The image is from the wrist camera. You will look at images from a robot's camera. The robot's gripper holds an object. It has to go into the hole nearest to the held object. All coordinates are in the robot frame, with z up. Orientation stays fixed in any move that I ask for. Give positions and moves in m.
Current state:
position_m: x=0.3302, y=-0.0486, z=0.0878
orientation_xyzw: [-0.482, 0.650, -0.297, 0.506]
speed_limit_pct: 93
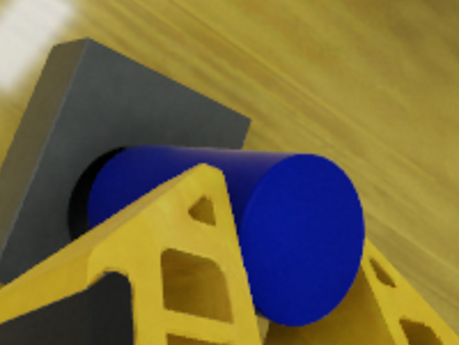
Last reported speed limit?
93%
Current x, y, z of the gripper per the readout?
x=0.3302, y=-0.0486, z=0.0878
